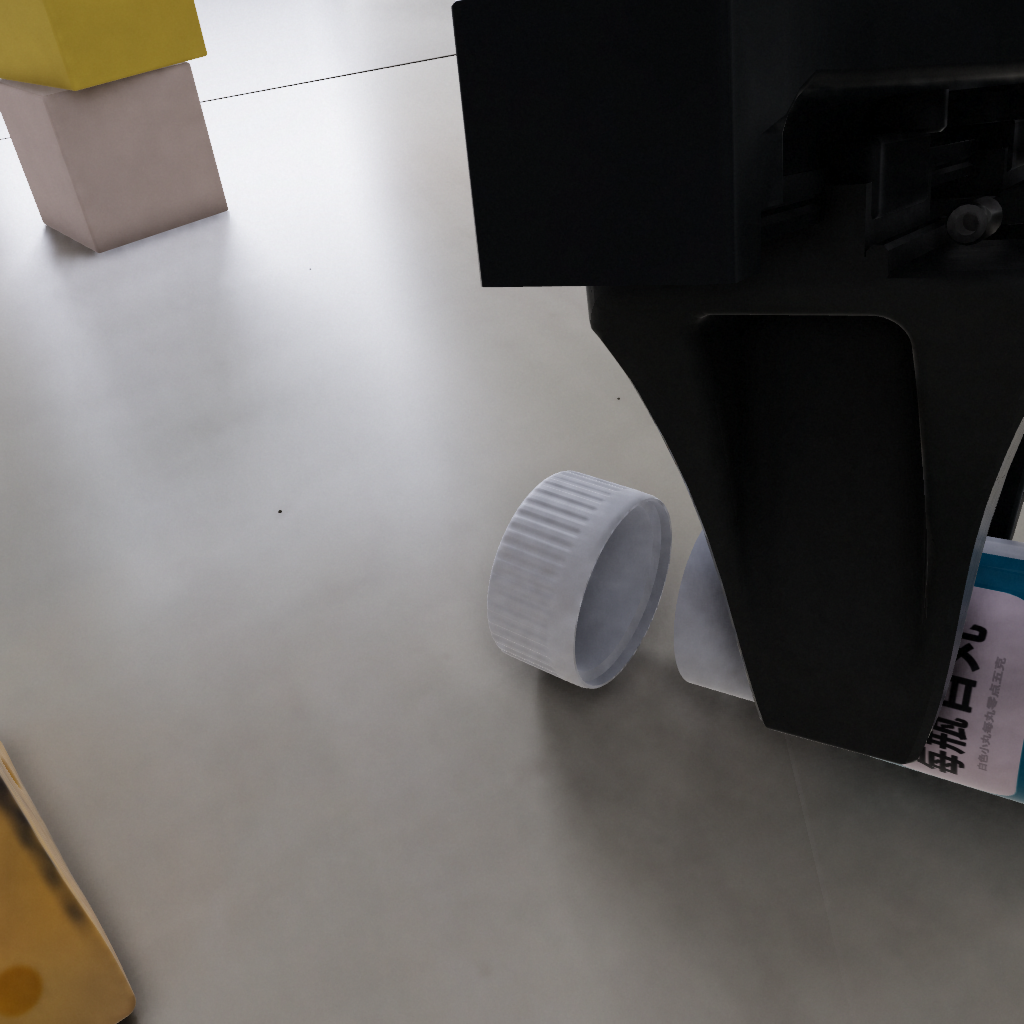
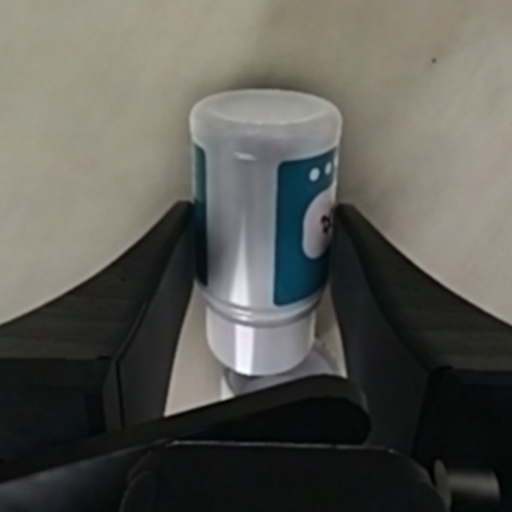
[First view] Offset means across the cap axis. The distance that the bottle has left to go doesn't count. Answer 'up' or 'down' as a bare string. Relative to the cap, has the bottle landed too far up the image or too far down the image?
up
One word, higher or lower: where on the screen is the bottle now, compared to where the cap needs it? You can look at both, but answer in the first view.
higher
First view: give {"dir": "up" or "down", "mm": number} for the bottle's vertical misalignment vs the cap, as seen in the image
{"dir": "up", "mm": 4.9}
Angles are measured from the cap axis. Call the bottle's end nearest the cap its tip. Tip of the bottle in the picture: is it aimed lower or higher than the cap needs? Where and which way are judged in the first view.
lower
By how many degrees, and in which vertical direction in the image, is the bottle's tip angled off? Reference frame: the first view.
6° down
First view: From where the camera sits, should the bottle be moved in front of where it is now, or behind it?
in front
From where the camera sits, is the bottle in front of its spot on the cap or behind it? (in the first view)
behind
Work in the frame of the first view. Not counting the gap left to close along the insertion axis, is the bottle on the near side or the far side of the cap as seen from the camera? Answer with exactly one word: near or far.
far
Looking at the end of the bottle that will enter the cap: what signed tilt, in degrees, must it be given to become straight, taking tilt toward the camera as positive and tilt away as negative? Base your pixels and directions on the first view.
4°
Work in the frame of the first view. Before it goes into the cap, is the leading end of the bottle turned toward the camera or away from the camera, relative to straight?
away
